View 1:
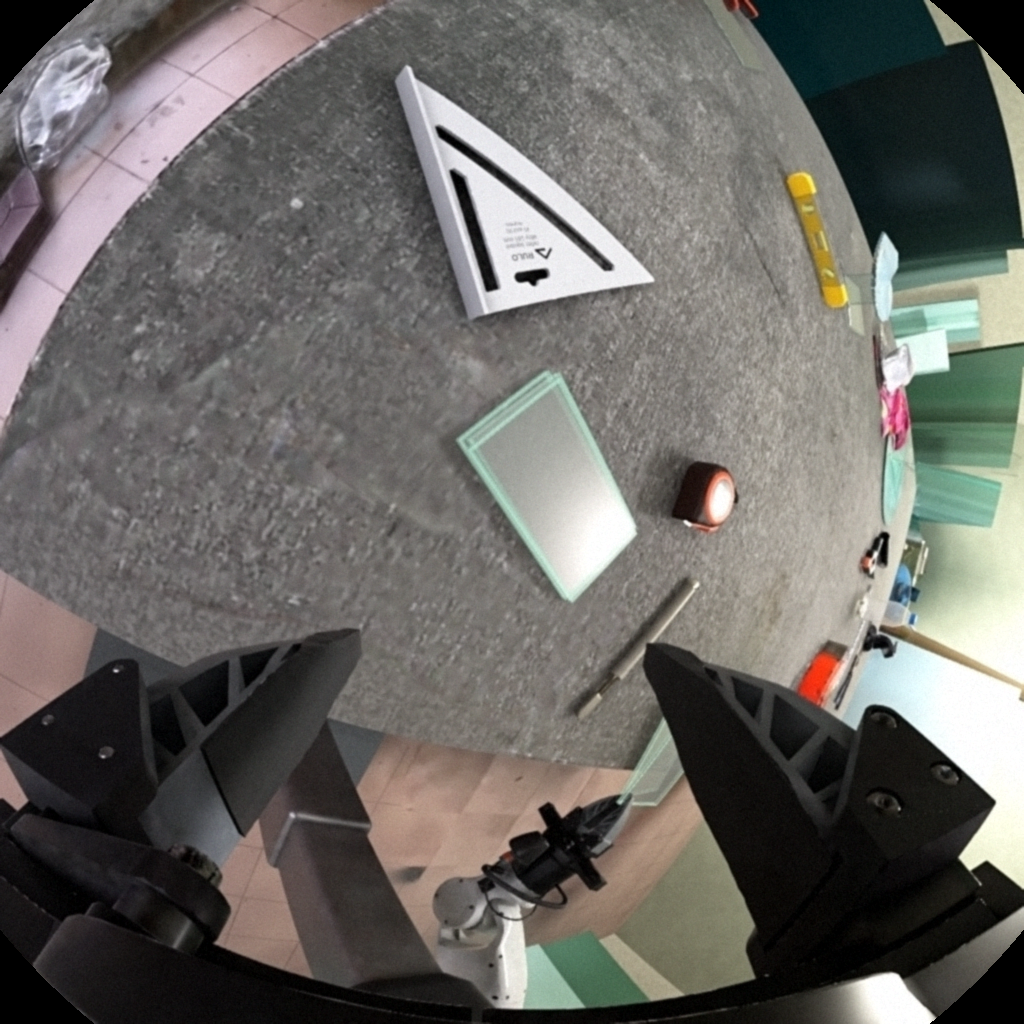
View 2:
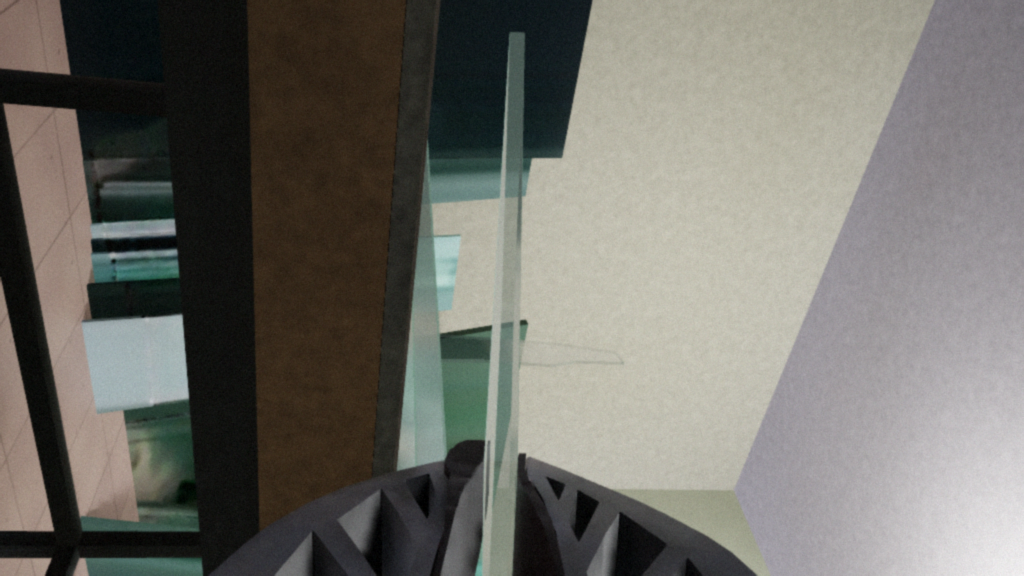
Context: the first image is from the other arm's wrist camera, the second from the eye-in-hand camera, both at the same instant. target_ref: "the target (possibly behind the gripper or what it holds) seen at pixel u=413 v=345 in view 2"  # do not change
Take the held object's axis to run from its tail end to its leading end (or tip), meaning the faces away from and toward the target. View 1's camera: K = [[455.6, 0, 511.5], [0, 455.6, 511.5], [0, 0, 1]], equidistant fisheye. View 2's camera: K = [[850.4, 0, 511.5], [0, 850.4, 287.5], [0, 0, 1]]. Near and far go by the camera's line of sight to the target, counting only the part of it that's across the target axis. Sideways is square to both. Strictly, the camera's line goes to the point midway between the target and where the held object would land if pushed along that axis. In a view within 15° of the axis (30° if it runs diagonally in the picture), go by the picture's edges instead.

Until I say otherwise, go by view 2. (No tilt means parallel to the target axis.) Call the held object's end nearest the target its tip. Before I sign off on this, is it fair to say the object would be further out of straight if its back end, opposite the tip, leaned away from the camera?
No
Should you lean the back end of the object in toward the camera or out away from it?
away
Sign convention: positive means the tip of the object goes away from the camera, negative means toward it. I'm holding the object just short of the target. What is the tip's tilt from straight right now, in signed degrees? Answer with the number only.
10.0
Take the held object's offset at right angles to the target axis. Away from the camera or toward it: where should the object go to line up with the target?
Away from it
